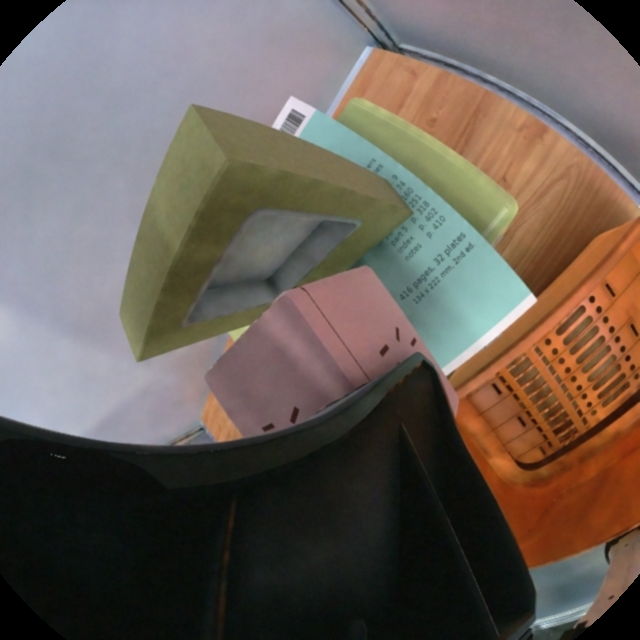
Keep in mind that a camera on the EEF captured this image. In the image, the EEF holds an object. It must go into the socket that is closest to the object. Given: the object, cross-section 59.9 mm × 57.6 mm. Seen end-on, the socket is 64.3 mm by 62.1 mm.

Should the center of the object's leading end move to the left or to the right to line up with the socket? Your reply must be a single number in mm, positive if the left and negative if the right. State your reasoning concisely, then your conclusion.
Leading end at [284, 317], socket at [271, 271]
Gap along the axis ≈ 21.2 mm
Pushed straight in, it lands at [258, 273]
Its miss has a component of 12.1 px to the left
Scale that way ≈ 2.43 px/mm
Offset = 12.1 / 2.43 = 5.0 mm
=> -5.0
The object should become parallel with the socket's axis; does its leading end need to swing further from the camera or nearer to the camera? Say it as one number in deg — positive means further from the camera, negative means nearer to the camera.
3
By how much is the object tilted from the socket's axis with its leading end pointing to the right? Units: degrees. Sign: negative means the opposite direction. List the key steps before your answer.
Leading end at [284, 317]
30 mm back along its center line: [330, 381]
If it were straight, that would be at [325, 385]
The difference has a component of 5.3 px to the right
At about 2.65 px/mm, that's 5.3 / 2.65 = 2.0 mm
Its tail end leans asin(2.0 / 30) = 4° that way, so its leading end points to the left
=> -4
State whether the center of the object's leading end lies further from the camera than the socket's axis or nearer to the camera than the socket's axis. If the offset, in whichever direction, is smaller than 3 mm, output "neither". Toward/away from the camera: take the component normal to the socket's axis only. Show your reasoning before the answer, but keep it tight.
Leading end at [284, 317], socket at [271, 271]
Gap along the axis ≈ 21.2 mm
Pushed straight in, it lands at [258, 273]
Its miss has a component of 5.2 px nearer to the camera
Scale that way ≈ 0.9 px/mm
Offset = 5.2 / 0.9 = 5.8 mm
=> Nearer
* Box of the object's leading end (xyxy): [200, 262, 367, 376]
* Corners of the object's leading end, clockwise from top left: [283, 287], [367, 262], [285, 331], [200, 376]
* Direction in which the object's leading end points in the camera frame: [-0.58, -0.81, 0.07]
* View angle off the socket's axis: 69°
